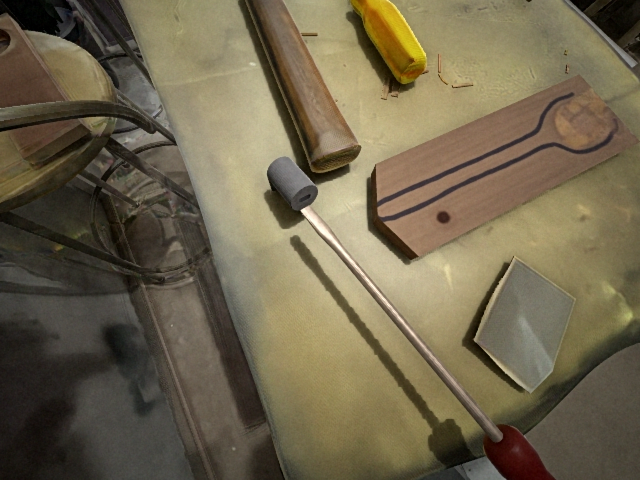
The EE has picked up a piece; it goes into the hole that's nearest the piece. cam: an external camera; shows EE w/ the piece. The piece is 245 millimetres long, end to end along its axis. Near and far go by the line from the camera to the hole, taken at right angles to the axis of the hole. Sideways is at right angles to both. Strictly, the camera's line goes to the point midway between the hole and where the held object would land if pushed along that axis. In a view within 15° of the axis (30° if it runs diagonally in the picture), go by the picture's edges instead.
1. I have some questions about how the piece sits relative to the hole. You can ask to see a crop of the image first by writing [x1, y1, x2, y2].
[260, 170, 360, 270]
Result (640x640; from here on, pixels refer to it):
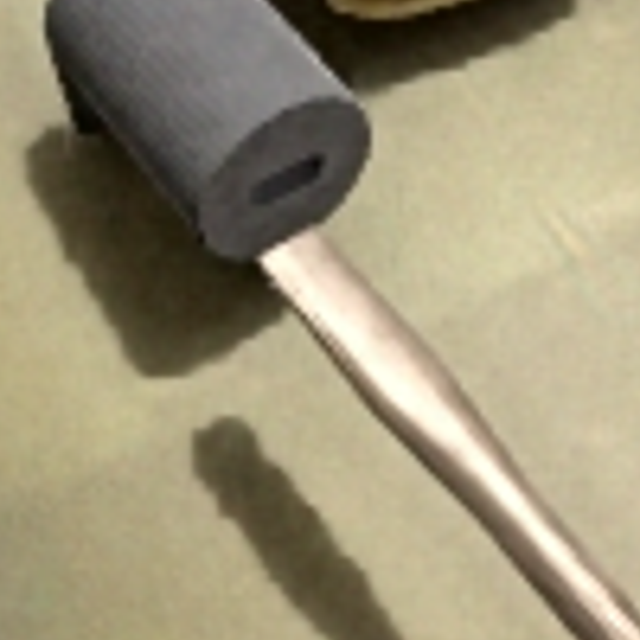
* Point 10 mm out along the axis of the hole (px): (343, 246)
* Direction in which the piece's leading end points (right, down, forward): [-0.62, -0.75, 0.23]
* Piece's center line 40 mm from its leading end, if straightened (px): (546, 553)
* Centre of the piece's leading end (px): (287, 244)
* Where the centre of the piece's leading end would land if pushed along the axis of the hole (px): (232, 179)
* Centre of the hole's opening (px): (287, 181)
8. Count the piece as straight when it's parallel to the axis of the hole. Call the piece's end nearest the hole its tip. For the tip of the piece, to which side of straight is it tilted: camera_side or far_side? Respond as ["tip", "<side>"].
["tip", "camera_side"]
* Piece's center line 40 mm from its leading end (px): (558, 568)
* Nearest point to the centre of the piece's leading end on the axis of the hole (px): (341, 244)
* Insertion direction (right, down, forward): [-0.57, -0.70, 0.42]
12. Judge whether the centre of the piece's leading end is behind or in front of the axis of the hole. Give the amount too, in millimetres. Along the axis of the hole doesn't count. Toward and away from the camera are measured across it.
In front, 6.4 mm
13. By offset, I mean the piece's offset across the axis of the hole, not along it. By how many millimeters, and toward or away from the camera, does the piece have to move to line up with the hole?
6.4 mm away from the camera.
